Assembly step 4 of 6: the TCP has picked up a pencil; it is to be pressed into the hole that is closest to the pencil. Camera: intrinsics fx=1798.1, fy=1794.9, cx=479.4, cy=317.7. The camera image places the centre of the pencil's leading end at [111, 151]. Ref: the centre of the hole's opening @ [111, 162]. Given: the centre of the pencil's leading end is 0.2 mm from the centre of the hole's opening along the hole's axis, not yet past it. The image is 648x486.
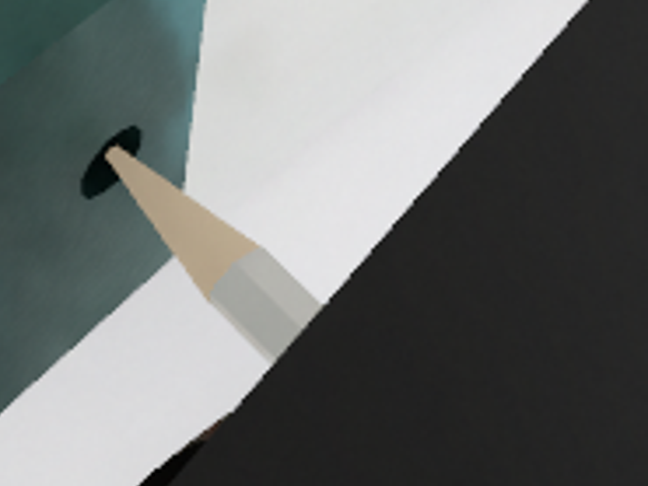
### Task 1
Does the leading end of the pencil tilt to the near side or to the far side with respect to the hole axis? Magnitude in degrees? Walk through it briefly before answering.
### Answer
If it were straight, the pencil would be seen about 68° from end-on
It's seen about 68° from end-on
Its tail end leans 68 - 68 = 0°
So: 0 degrees
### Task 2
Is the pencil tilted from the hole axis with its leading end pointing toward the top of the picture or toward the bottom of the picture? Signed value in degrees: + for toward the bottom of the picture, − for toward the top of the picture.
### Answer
-7
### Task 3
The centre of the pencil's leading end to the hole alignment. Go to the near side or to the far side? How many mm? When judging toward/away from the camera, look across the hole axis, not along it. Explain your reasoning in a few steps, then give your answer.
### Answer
Leading end at [111, 151], hole at [111, 162]
Gap along the axis ≈ 0.2 mm
Pushed straight in, it lands at [110, 150]
Its miss has a component of 8.6 px to the near side
Scale that way ≈ 4.97 px/mm
Offset = 8.6 / 4.97 = 1.7 mm
So: Far side, 1.7 mm
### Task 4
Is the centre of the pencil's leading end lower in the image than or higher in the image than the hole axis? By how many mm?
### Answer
Higher, 0.7 mm
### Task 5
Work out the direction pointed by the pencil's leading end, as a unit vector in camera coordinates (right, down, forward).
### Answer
[-0.71, -0.68, 0.17]
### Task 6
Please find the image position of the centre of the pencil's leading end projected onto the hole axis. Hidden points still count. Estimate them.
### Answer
[113, 163]
